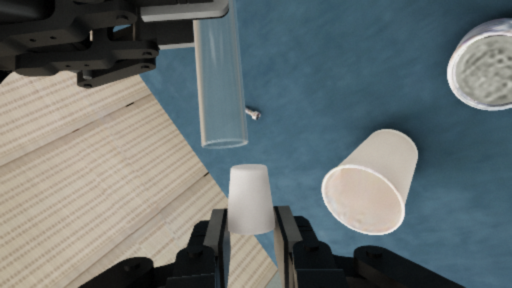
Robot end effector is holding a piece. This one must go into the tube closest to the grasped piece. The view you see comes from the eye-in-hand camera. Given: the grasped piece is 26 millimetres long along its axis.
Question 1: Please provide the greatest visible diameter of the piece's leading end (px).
37 px
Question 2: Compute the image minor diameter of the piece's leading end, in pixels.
5 px
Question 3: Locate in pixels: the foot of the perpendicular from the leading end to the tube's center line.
(227, 170)
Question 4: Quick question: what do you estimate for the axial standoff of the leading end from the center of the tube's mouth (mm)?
11.4 mm
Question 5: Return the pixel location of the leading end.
(248, 166)
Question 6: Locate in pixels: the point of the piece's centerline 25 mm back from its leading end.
(250, 224)
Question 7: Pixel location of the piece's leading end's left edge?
(230, 167)
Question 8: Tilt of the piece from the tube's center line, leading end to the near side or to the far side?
near side
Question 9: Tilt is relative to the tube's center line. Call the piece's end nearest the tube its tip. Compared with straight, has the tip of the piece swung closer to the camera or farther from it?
closer
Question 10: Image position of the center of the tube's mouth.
(225, 145)
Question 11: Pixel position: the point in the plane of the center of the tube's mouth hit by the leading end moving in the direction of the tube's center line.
(246, 139)
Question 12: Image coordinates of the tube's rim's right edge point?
(246, 143)
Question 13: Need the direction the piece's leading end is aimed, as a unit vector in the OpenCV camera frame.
[-0.03, -1.00, -0.08]
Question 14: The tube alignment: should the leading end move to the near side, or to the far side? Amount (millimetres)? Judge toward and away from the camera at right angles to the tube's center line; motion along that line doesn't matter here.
Hard to tell from this view: somewhere between 1.0 mm to the far side and 13.0 mm to the far side. A closer look or another angle would help.
